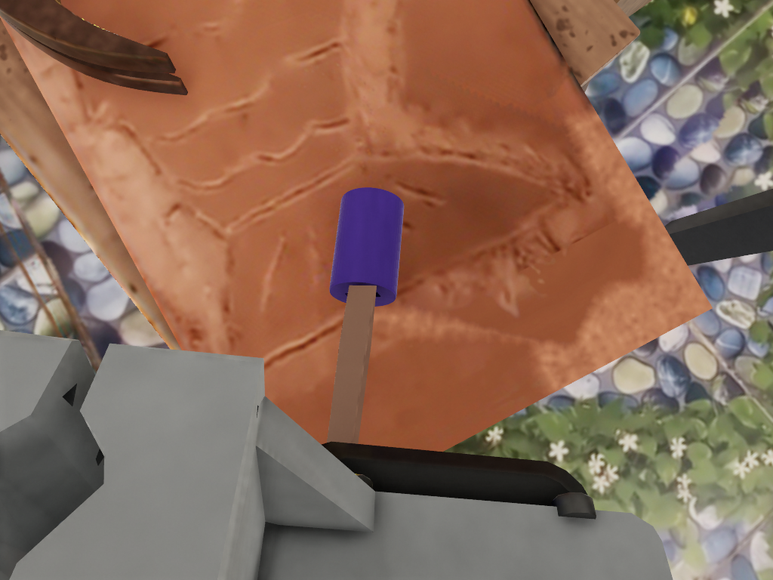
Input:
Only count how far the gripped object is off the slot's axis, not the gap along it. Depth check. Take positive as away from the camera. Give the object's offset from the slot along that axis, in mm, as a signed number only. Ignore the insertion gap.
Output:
-8.3
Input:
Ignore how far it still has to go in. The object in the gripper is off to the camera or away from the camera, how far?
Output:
To the camera, 8.3 mm.
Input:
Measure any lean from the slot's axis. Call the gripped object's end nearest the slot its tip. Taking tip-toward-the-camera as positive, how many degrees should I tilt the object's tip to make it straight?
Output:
-10 degrees
